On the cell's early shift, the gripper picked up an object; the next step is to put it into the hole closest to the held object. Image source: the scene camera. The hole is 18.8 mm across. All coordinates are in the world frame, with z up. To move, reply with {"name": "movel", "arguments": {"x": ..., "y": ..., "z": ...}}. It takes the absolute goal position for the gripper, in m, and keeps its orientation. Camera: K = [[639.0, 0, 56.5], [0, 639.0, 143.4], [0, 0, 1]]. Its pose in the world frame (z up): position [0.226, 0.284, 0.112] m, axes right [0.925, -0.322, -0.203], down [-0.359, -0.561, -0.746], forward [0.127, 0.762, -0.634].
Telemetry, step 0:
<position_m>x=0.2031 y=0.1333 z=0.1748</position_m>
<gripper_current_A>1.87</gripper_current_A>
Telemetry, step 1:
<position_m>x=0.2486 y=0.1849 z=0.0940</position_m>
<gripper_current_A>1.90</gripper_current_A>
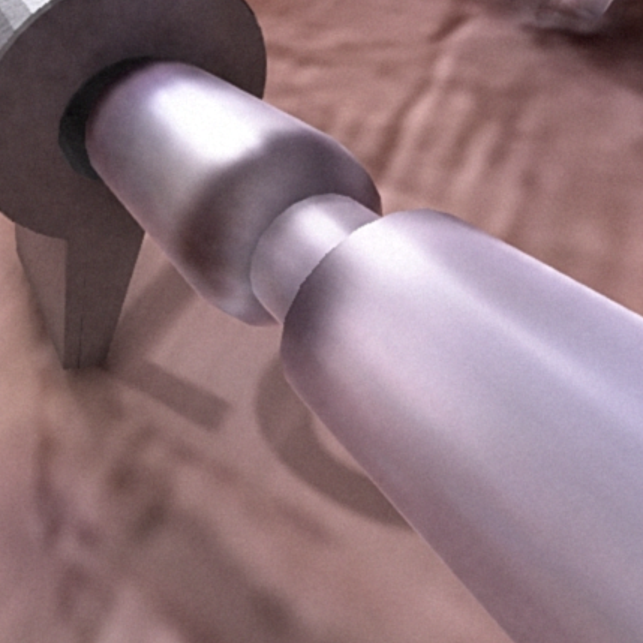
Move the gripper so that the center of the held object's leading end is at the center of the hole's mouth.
{"name": "movel", "arguments": {"x": 0.2468, "y": 0.1882, "z": 0.0932}}
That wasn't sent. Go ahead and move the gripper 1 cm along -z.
{"name": "movel", "arguments": {"x": 0.2486, "y": 0.1849, "z": 0.0840}}
